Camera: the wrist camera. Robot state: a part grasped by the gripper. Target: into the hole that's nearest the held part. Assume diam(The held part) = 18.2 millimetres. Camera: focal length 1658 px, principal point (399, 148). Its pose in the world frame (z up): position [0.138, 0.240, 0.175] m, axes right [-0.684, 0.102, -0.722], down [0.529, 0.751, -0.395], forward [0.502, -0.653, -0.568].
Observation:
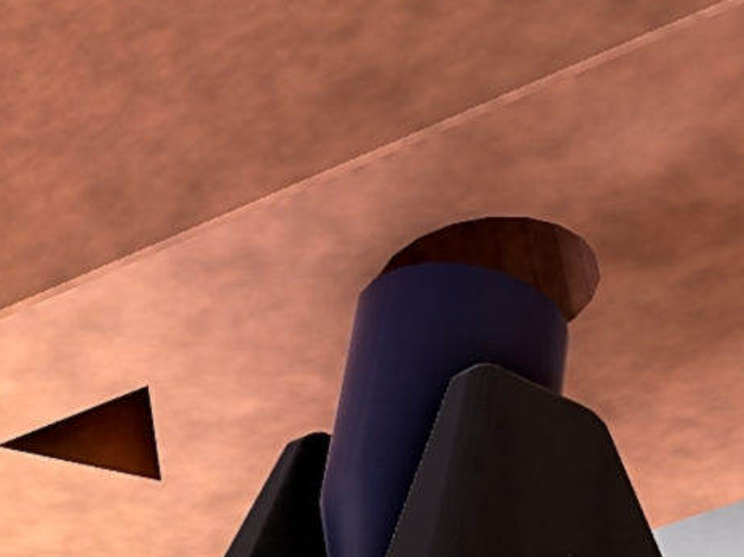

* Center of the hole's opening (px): (486, 288)
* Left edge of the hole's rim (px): (373, 306)
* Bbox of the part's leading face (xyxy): [356, 263, 568, 383]
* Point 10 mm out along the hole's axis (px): (502, 384)
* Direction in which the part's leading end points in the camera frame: [0.15, -0.77, 0.63]
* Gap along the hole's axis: 5.2 mm
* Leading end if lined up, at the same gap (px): (494, 337)
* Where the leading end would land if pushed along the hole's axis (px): (453, 276)
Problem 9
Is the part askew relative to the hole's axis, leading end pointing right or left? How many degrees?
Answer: 15° right
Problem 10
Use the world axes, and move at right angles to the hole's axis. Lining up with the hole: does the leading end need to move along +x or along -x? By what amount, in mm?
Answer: 0.5 mm -x
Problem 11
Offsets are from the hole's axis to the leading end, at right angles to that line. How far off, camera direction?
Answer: 2.5 mm too close to the camera.
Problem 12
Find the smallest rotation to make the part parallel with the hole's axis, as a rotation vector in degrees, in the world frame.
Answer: [-9, 0, 11]
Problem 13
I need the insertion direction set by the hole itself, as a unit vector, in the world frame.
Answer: [0.00, -1.00, 0.00]
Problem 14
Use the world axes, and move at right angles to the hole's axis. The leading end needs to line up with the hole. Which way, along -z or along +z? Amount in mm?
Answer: 3.6 mm -z
